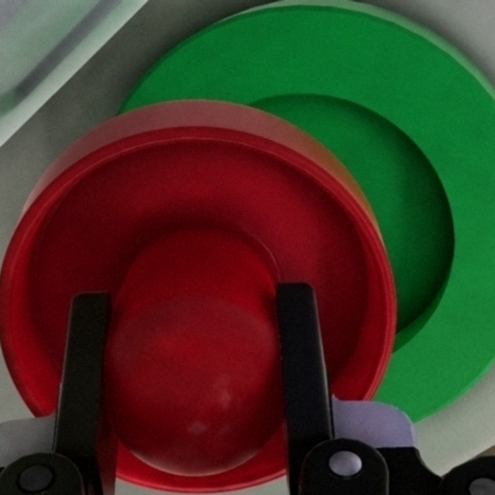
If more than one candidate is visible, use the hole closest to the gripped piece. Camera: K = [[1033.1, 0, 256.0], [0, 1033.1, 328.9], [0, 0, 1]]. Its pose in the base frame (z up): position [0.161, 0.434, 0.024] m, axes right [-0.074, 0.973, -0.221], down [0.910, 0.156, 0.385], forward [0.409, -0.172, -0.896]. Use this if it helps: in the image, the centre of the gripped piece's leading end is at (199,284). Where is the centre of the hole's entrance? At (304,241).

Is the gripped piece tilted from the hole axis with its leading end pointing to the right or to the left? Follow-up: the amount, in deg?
left, 14.7 degrees

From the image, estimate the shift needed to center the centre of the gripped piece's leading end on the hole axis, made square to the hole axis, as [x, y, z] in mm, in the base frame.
[11.7, 10.3, 0.0]

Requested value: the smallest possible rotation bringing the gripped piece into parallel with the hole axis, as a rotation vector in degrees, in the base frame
[15, 0, 0]

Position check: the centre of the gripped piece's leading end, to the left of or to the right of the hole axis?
left

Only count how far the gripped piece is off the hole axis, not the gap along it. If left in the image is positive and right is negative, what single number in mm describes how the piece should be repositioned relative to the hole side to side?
-9.3 mm

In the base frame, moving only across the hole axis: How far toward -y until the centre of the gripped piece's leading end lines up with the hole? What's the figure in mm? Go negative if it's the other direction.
-10.3

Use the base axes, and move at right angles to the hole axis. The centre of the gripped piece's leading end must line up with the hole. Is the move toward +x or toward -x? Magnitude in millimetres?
+x, 11.7 mm

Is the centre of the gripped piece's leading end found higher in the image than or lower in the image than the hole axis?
higher

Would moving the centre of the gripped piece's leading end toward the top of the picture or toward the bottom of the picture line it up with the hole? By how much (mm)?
down, 12.4 mm
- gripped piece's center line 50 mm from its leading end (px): (194,401)
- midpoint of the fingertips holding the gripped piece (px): (196,326)
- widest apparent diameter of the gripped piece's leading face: 372 px
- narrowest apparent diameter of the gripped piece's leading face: 345 px
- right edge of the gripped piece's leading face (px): (384,281)
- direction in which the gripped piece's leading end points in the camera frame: [-0.03, -0.41, 0.91]
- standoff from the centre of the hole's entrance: 68.4 mm
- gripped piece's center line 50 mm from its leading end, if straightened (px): (114,394)
